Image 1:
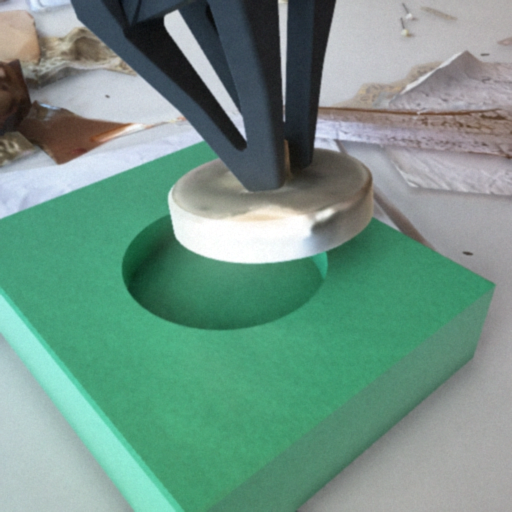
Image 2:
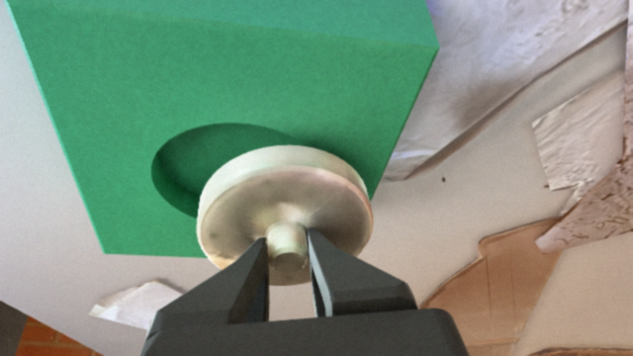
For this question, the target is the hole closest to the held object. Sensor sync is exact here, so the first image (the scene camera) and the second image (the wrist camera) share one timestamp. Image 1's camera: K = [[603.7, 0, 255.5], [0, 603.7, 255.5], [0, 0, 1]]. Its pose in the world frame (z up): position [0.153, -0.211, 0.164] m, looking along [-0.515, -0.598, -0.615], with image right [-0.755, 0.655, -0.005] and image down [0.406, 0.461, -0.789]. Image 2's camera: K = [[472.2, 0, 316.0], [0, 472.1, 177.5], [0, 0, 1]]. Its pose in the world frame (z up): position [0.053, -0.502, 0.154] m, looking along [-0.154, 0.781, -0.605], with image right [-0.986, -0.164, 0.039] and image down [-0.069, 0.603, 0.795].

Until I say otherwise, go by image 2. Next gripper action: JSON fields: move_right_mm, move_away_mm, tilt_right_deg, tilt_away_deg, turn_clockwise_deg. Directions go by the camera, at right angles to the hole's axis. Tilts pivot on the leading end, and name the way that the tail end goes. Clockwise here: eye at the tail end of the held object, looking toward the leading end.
{"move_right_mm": -18.9, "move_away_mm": -4.3, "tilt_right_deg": -2, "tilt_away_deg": 11, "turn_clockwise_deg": 0}
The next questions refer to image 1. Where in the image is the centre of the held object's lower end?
[272, 216]
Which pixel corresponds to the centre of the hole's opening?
[225, 257]
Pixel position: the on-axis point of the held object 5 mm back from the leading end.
[271, 203]
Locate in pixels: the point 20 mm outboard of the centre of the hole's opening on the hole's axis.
[222, 209]
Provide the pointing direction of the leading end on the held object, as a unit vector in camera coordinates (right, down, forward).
[0.11, 0.88, 0.47]
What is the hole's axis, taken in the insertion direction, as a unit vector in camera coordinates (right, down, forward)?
[0.01, 0.79, 0.61]
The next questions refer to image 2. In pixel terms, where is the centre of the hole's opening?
[239, 182]
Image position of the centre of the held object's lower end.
[285, 209]
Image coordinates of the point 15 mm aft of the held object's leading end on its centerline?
[287, 237]
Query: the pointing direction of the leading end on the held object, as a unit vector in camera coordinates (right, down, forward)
[-0.10, -0.66, 0.74]
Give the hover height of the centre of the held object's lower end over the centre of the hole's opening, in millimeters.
10.1 mm
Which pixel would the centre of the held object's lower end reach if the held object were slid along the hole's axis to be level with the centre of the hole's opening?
[285, 189]
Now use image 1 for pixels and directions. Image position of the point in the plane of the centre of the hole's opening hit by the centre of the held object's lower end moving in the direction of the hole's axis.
[272, 240]
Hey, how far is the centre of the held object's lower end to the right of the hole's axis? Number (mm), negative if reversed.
16.7
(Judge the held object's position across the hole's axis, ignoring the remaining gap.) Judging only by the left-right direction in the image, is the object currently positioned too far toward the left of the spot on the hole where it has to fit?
No
